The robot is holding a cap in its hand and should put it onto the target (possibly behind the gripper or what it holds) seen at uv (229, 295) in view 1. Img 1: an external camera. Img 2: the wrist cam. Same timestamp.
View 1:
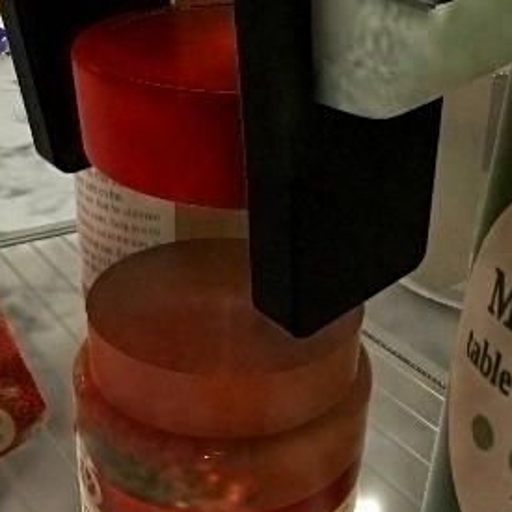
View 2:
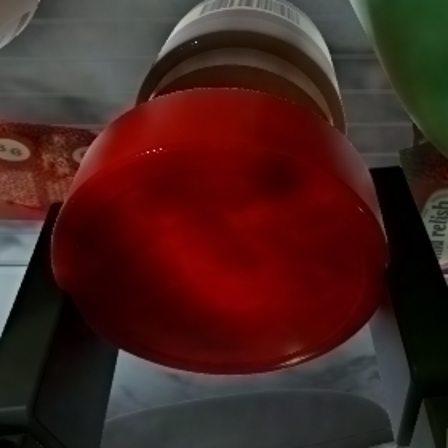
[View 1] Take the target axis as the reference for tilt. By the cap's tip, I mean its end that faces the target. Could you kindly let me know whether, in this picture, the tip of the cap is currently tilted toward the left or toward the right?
The tip is tilted toward the right.
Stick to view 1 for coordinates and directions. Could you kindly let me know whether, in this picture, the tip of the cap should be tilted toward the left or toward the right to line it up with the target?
The tip should be tilted toward the left.
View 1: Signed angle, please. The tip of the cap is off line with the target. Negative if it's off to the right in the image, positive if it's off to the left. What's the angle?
-4°
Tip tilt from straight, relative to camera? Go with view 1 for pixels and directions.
4° away from the camera.
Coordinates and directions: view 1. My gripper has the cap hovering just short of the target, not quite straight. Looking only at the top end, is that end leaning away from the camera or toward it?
Toward the camera.
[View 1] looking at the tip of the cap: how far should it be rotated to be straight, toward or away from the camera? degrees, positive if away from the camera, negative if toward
-4°
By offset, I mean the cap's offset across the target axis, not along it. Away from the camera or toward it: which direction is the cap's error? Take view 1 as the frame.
Away from the camera.
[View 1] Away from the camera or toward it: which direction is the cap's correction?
Toward the camera.
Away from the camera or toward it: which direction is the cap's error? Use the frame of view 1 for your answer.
Away from the camera.
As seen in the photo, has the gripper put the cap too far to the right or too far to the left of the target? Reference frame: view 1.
It has put it too far to the right.
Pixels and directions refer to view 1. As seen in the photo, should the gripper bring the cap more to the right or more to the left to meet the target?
It should bring it more to the left.
